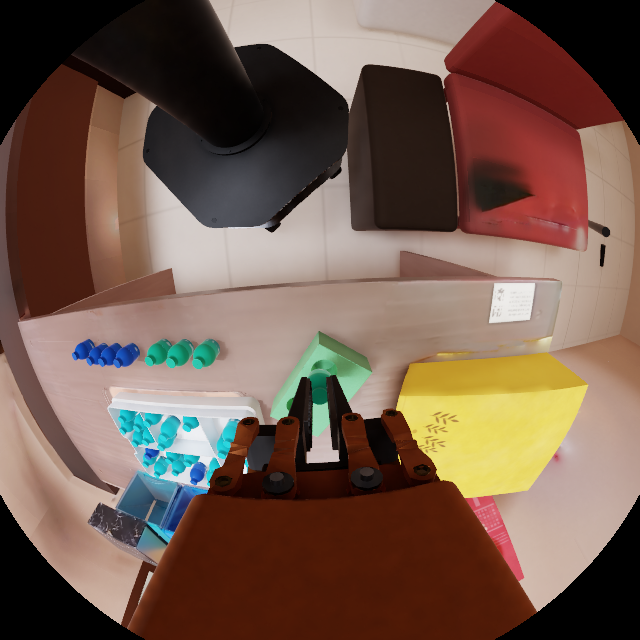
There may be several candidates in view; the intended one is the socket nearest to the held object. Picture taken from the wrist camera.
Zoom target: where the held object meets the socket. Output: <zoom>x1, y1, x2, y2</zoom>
<zoom>240, 330, 370, 460</zoom>
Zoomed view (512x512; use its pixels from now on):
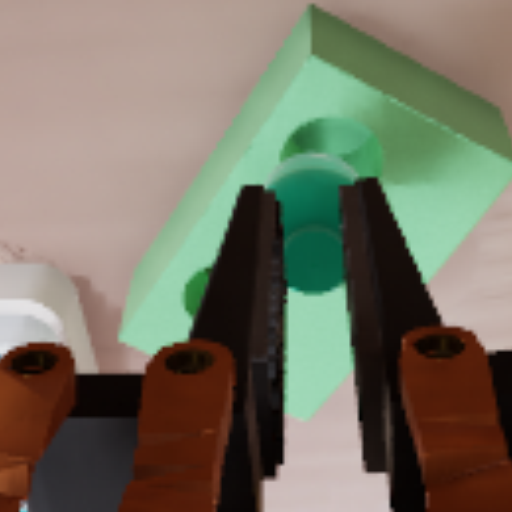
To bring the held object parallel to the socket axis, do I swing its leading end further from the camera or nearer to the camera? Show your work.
Leading end at (313, 201)
30 mm back along its center line: (314, 245)
If it were straight, that would be at (314, 284)
The difference has a component of 34.9 px nearer to the camera
At about 4.0 px/mm, that's 34.9 / 4.0 = 8.7 mm
Its tail end leans asin(8.7 / 30) = 17° that way, so its leading end points further from the camera
Answer: Nearer
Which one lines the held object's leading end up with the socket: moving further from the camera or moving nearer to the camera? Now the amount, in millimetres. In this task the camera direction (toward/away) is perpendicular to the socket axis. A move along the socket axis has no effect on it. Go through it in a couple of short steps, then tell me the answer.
Leading end at (313, 201), socket at (331, 161)
Gap along the axis ≈ 30.3 mm
Pushed straight in, it lands at (312, 135)
Its miss has a component of 27.0 px nearer to the camera
Scale that way ≈ 3.39 px/mm
Offset = 27.0 / 3.39 = 8.0 mm
Answer: Further, 8.0 mm
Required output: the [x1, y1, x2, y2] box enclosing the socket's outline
[279, 116, 383, 204]
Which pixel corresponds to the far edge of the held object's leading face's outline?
(315, 251)
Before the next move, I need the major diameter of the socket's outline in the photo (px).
104 px
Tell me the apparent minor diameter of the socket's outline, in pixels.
88 px
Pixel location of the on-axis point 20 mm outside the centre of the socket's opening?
(333, 205)
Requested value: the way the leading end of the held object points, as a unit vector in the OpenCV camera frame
[-0.01, -0.05, 1.00]
